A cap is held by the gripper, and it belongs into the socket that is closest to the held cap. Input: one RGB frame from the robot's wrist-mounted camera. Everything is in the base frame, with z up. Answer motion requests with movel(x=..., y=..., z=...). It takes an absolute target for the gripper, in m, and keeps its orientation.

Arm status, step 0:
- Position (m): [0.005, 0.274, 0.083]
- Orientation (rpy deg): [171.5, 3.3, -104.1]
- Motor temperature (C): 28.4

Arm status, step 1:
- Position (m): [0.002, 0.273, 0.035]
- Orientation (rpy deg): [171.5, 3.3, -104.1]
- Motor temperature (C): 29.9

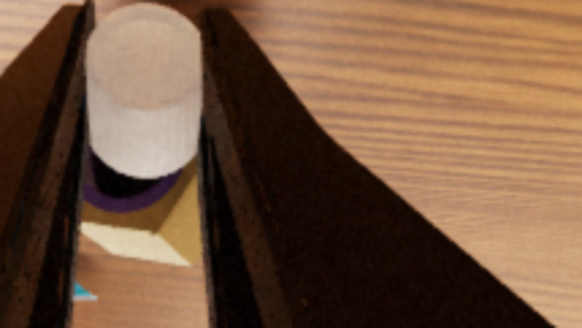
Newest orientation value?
[171.5, 3.3, -104.1]

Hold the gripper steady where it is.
movel(x=0.002, y=0.273, z=0.035)
